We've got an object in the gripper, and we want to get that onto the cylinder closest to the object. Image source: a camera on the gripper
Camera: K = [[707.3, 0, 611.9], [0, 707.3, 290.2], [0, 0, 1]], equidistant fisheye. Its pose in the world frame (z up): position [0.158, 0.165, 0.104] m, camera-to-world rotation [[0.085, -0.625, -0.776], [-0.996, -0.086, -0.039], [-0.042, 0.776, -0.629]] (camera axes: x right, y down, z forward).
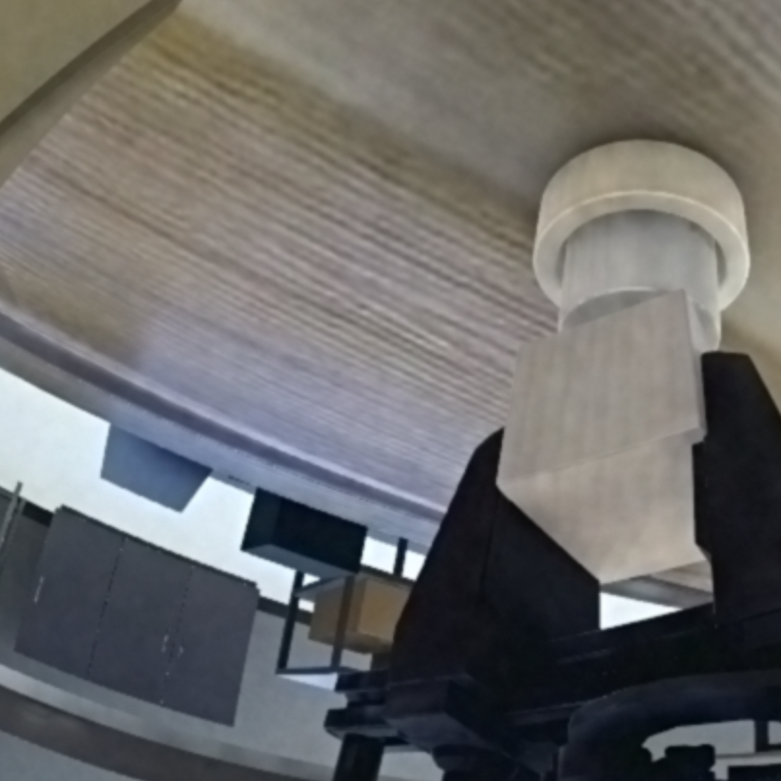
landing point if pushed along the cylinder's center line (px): [635, 338]
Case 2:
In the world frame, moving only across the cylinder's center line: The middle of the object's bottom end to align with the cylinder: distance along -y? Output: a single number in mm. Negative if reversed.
1
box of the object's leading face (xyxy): [516, 286, 741, 454]
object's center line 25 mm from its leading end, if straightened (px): [629, 517]
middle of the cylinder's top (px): [639, 340]
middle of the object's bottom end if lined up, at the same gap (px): [638, 381]
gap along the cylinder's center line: 8 mm
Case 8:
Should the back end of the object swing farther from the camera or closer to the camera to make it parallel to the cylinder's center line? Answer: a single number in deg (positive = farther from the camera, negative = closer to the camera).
15
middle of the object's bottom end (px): [633, 379]
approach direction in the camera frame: [0.04, -0.78, 0.63]
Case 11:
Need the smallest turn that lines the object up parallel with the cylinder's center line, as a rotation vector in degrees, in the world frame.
[-1, -16, 0]
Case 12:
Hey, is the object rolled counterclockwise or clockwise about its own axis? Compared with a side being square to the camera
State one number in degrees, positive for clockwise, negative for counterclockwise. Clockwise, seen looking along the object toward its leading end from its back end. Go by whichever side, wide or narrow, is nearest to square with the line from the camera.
-22
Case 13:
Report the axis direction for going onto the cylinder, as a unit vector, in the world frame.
[0.00, 0.00, -1.00]
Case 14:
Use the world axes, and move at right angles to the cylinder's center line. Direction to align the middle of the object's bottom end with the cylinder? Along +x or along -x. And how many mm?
0 mm
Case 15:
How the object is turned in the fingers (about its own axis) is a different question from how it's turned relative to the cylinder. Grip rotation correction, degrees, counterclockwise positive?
+5°
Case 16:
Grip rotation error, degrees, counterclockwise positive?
-5°
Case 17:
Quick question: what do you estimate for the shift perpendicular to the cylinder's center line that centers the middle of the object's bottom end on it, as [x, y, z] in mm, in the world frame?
[-0.5, -0.8, 0.0]
